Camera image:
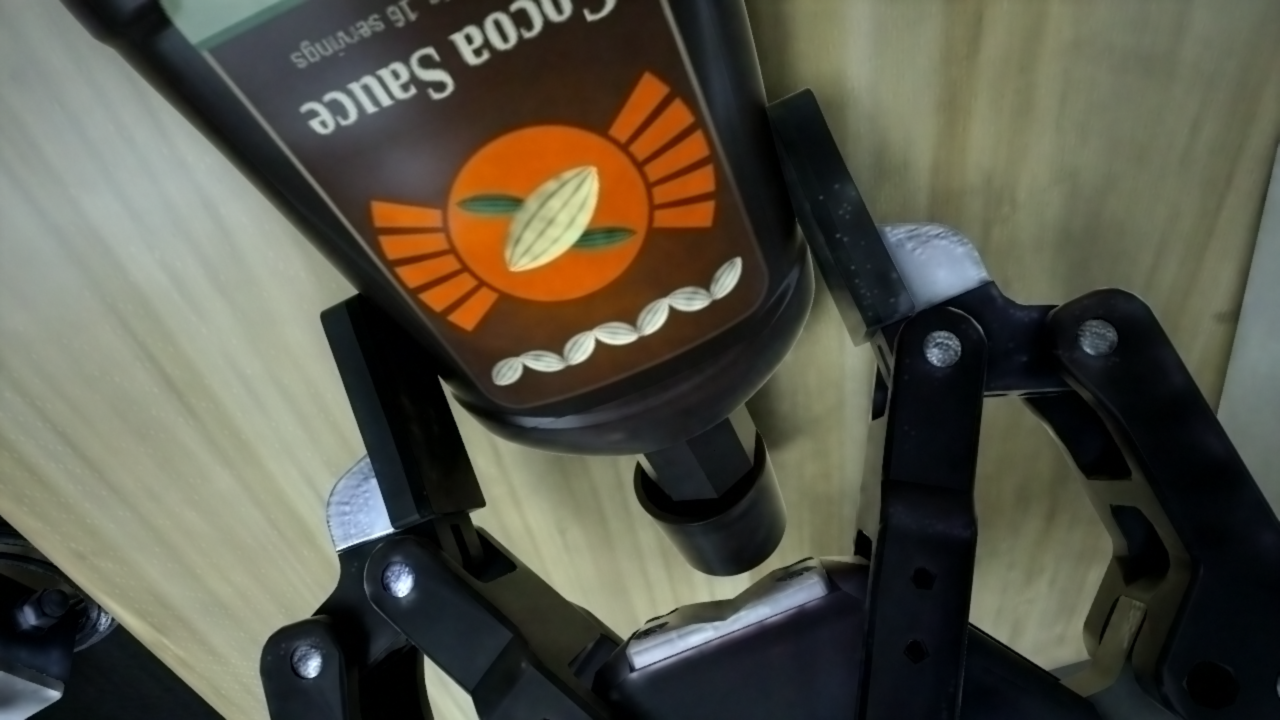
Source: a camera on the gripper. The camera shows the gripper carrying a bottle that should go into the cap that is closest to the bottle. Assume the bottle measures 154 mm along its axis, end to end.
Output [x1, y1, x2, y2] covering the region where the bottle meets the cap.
[370, 20, 950, 600]
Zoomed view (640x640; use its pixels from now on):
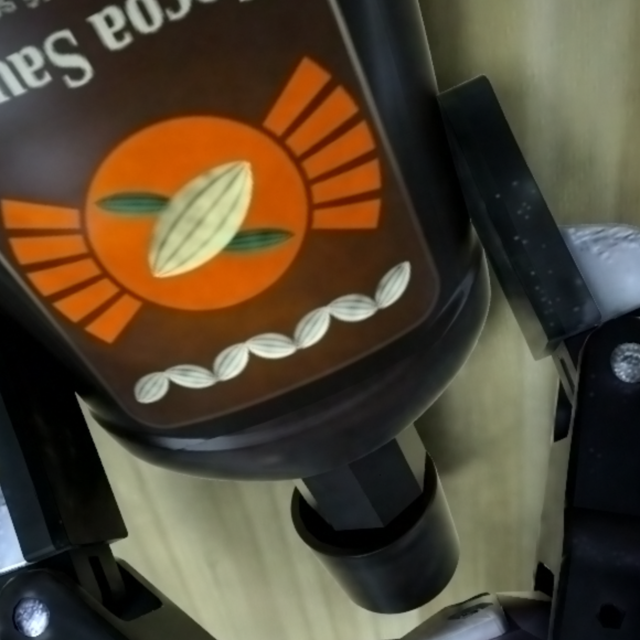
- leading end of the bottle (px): (366, 476)
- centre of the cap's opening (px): (361, 489)
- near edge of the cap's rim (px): (386, 538)
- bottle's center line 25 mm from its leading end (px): (322, 400)
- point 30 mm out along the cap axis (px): (309, 393)
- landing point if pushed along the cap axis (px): (371, 486)

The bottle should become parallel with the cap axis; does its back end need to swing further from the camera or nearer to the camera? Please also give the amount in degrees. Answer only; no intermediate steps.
2.4° further

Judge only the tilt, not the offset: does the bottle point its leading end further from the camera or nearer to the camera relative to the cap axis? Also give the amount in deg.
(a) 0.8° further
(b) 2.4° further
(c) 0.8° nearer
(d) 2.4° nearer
b

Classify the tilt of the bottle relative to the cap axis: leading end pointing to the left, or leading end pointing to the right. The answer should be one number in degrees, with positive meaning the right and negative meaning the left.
1.3
